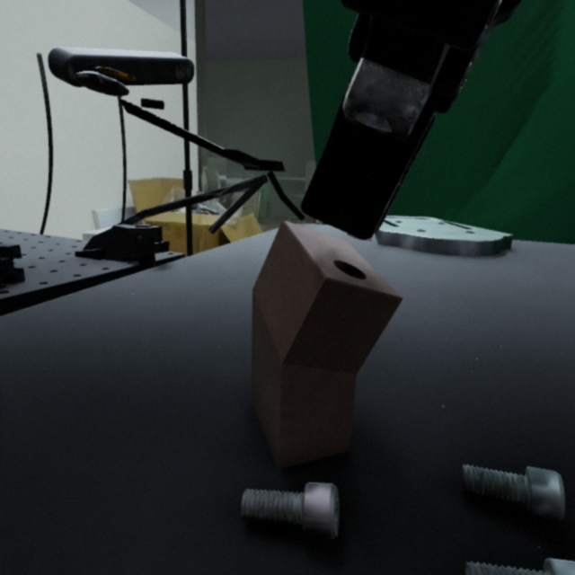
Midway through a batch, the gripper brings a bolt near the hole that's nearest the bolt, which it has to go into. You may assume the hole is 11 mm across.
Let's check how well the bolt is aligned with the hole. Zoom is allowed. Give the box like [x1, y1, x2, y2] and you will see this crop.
[320, 200, 420, 300]
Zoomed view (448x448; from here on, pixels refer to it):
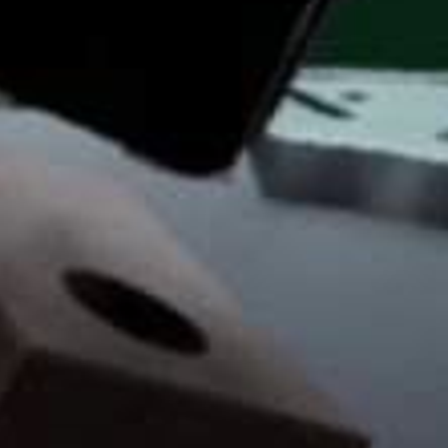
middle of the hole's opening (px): (135, 310)
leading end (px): (177, 165)
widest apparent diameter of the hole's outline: 166 px
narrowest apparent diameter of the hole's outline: 46 px
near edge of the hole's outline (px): (124, 332)
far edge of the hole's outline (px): (144, 291)
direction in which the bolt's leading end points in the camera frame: [-0.23, 0.91, 0.33]
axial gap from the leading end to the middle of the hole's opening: 9 mm
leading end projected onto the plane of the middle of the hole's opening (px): (114, 286)
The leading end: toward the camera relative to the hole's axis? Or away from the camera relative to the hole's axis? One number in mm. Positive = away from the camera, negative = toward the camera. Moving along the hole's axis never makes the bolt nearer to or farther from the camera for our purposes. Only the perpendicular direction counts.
3
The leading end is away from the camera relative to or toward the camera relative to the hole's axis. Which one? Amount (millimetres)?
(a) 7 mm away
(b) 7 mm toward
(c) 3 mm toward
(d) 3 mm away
d
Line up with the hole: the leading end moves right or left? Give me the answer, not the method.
right
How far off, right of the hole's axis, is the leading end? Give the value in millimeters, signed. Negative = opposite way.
-2
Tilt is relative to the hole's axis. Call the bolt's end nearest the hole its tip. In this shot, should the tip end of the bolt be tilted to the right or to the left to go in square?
It should be tilted to the left.
